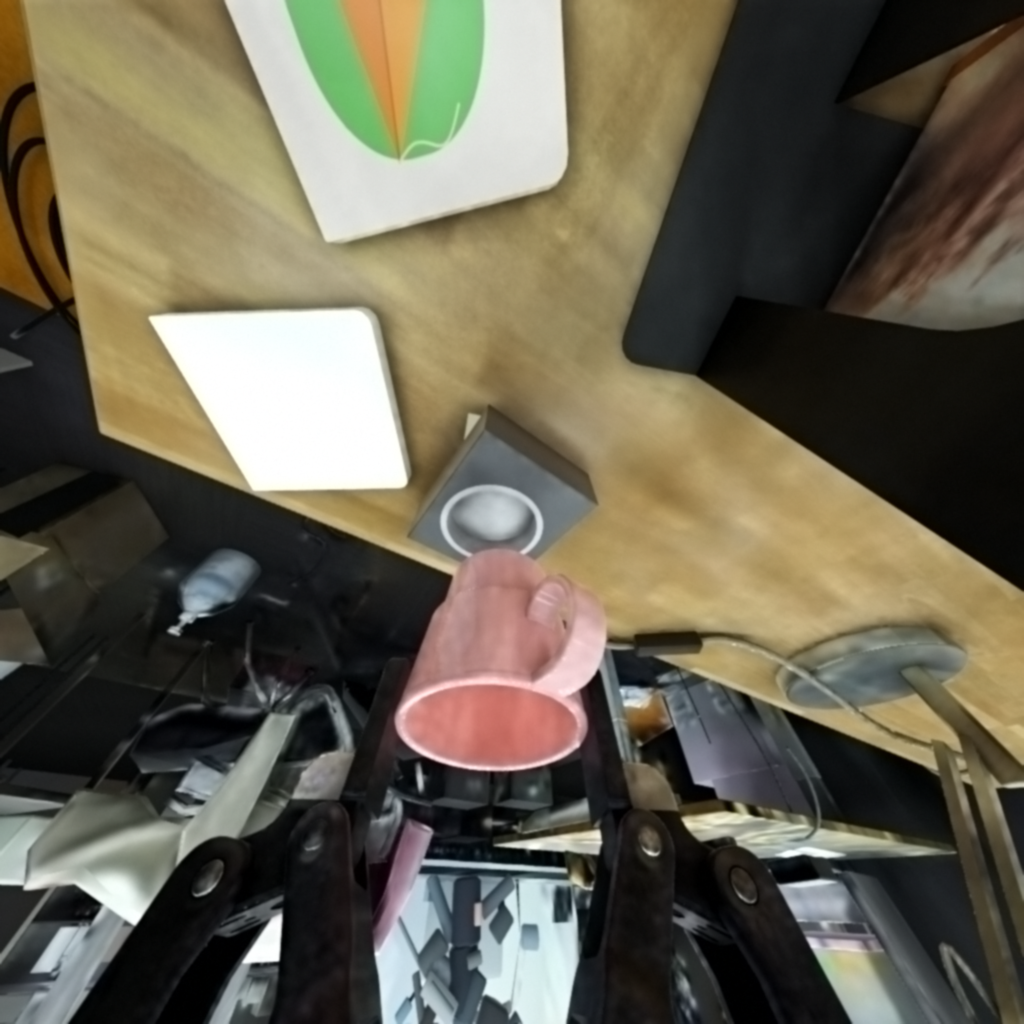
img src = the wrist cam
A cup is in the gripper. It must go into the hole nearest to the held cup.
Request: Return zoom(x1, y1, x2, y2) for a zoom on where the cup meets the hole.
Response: zoom(270, 420, 720, 870)
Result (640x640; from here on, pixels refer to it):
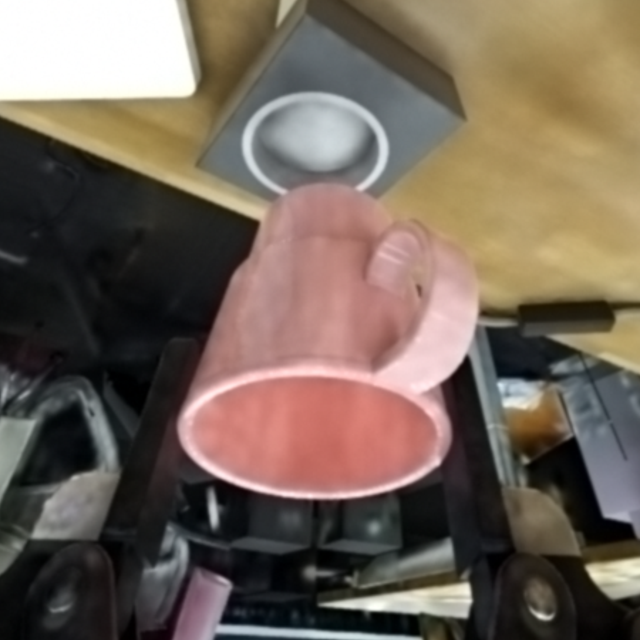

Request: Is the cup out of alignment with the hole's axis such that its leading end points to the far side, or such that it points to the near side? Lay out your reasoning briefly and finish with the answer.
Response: If it were straight, the cup would be seen about 52° from end-on
It's seen about 46° from end-on
Its tail end leans 52 - 46 = 6° to the near side, so its leading end points to the far side
Final answer: far side

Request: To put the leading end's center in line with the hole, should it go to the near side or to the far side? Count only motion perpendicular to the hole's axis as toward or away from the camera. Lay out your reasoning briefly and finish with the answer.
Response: Leading end at (327, 233), hole at (315, 152)
Gap along the axis ≈ 34.9 mm
Pushed straight in, it lands at (330, 165)
Its miss has a component of 11.7 px to the far side
Scale that way ≈ 1.81 px/mm
Offset = 11.7 / 1.81 = 6.5 mm
Final answer: near side

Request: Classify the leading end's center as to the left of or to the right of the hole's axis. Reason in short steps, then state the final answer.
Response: Leading end at (327, 233), hole at (315, 152)
Gap along the axis ≈ 34.9 mm
Pushed straight in, it lands at (330, 165)
Its miss has a component of 16.2 px right
Scale that way ≈ 2.46 px/mm
Offset = 16.2 / 2.46 = 6.6 mm
Final answer: right

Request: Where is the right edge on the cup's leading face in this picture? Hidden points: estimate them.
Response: (393, 238)

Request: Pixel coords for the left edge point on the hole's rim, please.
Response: (250, 148)

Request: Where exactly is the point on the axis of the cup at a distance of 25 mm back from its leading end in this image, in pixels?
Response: (323, 293)

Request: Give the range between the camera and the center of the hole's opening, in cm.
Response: 18.0 cm

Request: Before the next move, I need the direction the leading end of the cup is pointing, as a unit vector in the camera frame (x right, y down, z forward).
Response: [0.01, -0.54, 0.84]

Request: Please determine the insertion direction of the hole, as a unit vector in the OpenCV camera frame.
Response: [0.01, -0.63, 0.78]

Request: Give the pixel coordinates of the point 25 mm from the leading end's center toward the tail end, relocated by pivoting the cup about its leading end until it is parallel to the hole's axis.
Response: (324, 299)
